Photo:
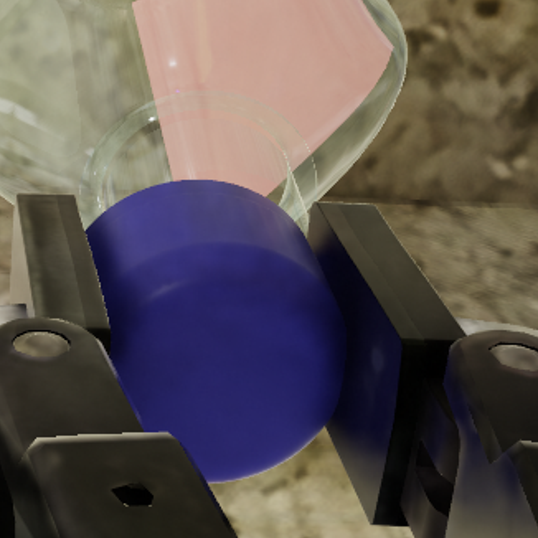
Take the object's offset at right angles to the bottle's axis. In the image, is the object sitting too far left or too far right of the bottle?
Left

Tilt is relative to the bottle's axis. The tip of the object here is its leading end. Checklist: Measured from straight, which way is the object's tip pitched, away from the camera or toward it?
The tip is pitched 5.9° away from the camera.

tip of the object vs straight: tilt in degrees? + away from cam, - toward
+5.9°

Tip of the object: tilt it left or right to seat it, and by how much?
Right by 3.0°

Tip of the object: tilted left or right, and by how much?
Left by 3.0°
